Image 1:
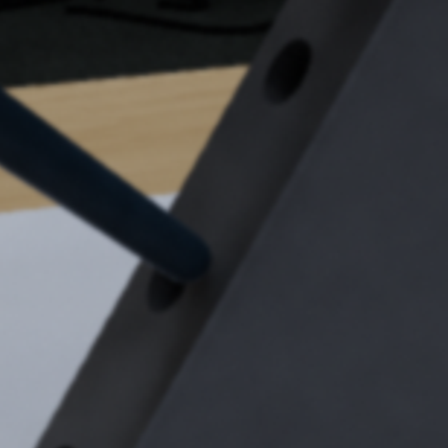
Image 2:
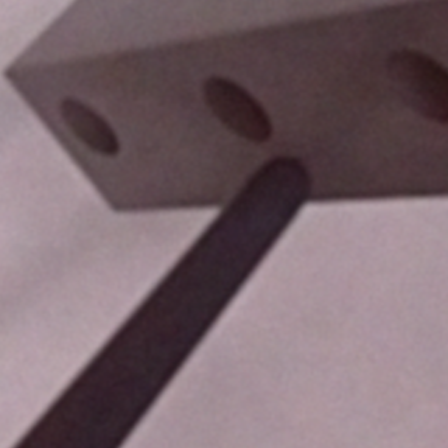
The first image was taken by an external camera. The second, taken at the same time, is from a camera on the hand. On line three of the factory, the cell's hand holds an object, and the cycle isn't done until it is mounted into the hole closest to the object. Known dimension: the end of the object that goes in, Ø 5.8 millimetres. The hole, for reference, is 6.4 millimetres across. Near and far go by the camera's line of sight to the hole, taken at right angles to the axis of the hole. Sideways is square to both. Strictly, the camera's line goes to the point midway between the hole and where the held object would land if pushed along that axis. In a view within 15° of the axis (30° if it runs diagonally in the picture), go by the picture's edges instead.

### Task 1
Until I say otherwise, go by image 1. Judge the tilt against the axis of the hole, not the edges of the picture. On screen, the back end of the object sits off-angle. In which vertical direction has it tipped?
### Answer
Up
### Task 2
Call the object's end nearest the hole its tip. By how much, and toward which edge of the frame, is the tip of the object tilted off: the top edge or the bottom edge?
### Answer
7° toward the bottom edge
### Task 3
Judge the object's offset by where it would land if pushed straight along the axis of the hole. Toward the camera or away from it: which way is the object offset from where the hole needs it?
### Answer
Toward
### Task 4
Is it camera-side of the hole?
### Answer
Yes.
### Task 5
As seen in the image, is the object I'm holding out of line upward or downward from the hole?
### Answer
upward
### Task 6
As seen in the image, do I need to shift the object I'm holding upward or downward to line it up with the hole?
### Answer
downward
